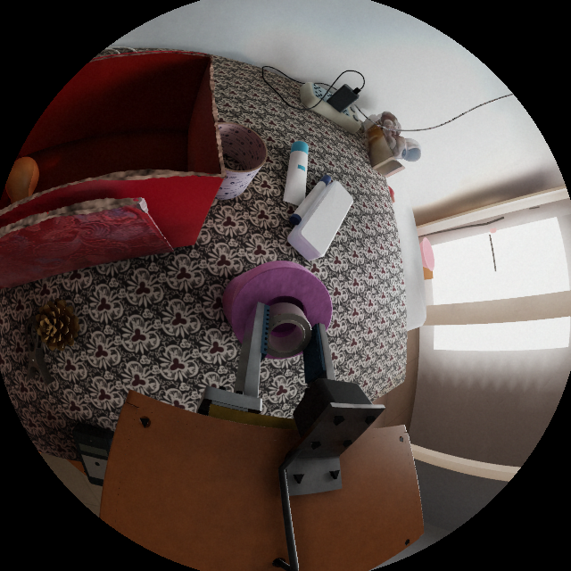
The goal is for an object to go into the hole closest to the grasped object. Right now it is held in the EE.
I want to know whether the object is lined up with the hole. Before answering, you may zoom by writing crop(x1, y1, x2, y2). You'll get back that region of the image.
crop(230, 270, 330, 370)
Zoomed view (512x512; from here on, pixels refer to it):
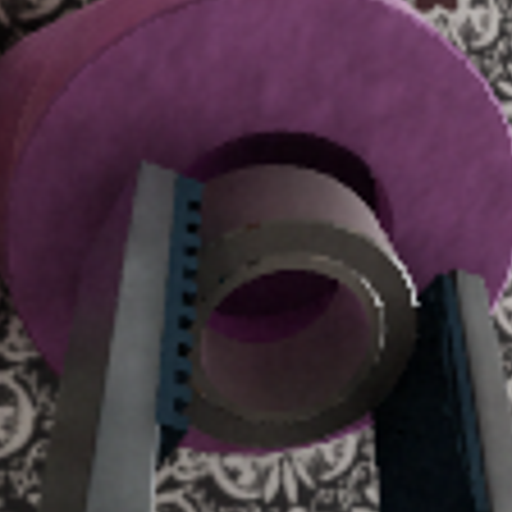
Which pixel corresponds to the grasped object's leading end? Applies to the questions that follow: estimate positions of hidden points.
[264, 278]
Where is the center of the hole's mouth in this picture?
[273, 247]
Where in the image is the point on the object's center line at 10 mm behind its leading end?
[275, 311]
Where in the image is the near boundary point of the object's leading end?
[227, 171]
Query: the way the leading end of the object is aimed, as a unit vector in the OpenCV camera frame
[-0.18, -0.32, 0.93]
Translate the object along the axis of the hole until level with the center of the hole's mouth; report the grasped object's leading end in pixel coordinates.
[260, 264]
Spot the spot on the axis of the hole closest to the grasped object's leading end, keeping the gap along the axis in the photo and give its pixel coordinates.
[278, 260]
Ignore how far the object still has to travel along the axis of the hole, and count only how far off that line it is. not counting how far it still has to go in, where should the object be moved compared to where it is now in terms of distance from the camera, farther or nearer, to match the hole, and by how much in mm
nearer, 2 mm
